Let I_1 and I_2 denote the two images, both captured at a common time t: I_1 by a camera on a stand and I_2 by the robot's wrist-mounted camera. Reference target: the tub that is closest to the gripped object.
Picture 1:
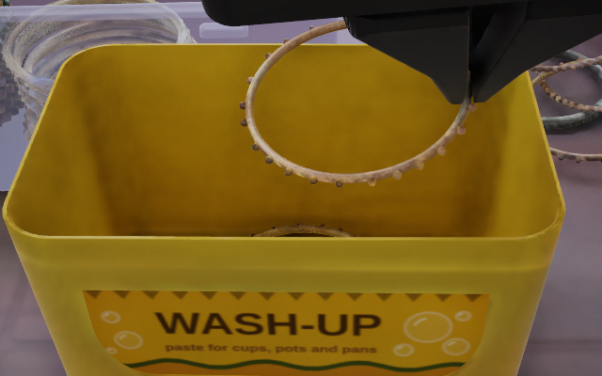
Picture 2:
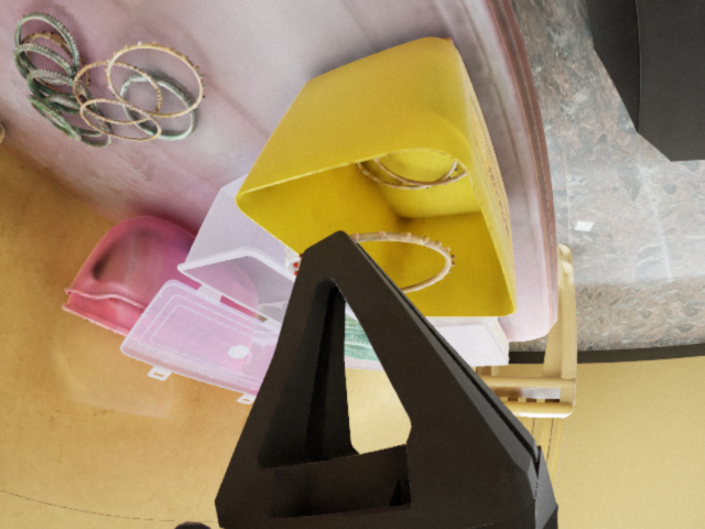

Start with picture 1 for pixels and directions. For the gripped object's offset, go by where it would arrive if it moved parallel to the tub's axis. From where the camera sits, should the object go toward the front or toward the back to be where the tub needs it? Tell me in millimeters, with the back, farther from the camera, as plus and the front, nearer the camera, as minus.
-1.5 mm
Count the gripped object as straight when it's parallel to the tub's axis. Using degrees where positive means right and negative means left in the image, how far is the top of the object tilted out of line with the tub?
-7°
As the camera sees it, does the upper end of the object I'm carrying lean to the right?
No
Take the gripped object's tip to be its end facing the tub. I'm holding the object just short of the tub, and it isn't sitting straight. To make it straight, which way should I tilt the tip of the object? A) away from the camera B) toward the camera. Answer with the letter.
B
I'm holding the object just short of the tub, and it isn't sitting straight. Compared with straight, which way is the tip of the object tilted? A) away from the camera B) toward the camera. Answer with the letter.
A
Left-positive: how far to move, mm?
17.8 mm
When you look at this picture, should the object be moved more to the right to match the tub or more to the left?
left
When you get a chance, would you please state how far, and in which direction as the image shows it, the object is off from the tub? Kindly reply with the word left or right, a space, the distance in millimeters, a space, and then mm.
right 17.8 mm
